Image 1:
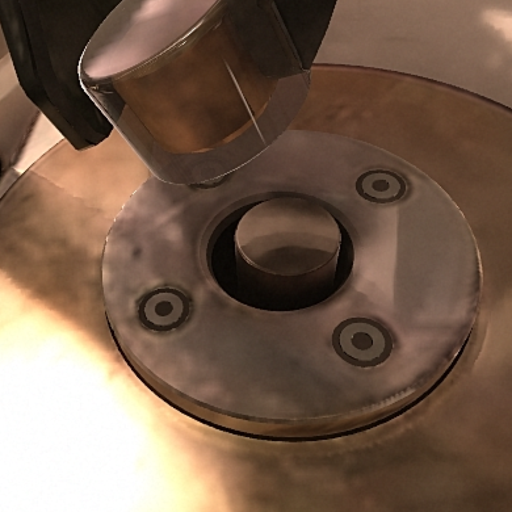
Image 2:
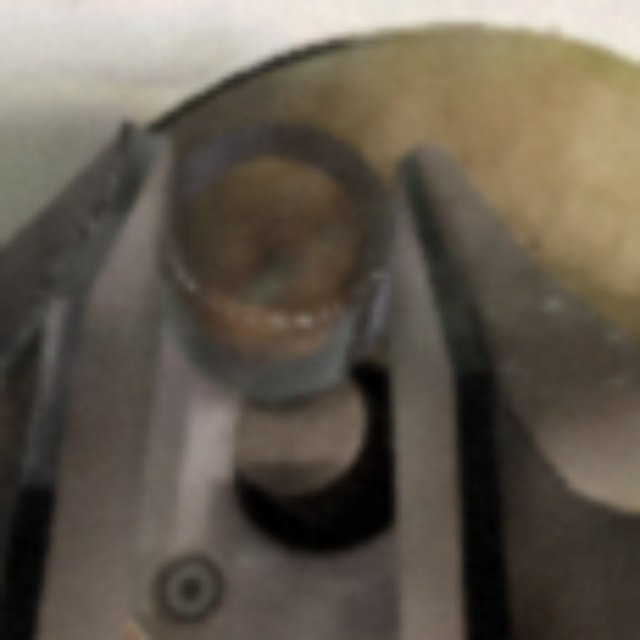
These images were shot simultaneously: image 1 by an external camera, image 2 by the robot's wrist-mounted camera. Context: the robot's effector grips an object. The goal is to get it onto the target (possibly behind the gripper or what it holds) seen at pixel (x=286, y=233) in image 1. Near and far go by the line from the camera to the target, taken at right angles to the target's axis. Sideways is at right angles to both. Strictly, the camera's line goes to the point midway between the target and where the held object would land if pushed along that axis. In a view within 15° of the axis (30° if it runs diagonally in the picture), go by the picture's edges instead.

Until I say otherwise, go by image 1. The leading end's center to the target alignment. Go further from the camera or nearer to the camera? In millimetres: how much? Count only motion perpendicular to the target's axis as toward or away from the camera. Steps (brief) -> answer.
Image 1: leading end at (224, 117), target at (286, 233)
Image 2: leading end at (270, 295), target at (296, 426)
Let g be the gap along the axis, d the offset away from image 1's camera, and s the offset to the right in image 1
s ≈ -9.2 mm
In image 1 it looks 15.3 mm out along the axis: 0.66 g + 0.75 d + 0.05 s = 15.3
In image 2 it looks 11.2 mm out along the axis: 0.51 g - 0.65 d + 0.57 s = 11.2
Solving: g = 27.8 mm, d = -3.5 mm
So: 3.5 mm further
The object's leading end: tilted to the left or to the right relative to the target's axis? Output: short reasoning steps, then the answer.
Leading end at (224, 117)
10 mm back along its center line: (186, 57)
If it were straight, that would be at (220, 48)
The difference has a component of 34.5 px to the left
At about 8.2 px/mm, that's 34.5 / 8.2 = 4.2 mm
Its tail end leans asin(4.2 / 10) = 25° that way, so its leading end points to the right
So: right
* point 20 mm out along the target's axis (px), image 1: (291, 143)
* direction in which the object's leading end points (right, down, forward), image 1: [0.55, 0.54, 0.63]
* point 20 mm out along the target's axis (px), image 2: (227, 369)
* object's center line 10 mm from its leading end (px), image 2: (272, 252)
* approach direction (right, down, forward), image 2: [0.40, 0.53, 0.75]
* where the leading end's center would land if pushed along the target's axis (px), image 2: (362, 384)
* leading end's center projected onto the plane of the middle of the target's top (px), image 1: (233, 248)
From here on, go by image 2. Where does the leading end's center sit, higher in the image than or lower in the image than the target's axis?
higher
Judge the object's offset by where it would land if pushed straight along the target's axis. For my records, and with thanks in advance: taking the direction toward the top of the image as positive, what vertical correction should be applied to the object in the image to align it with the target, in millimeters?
-9.3 mm
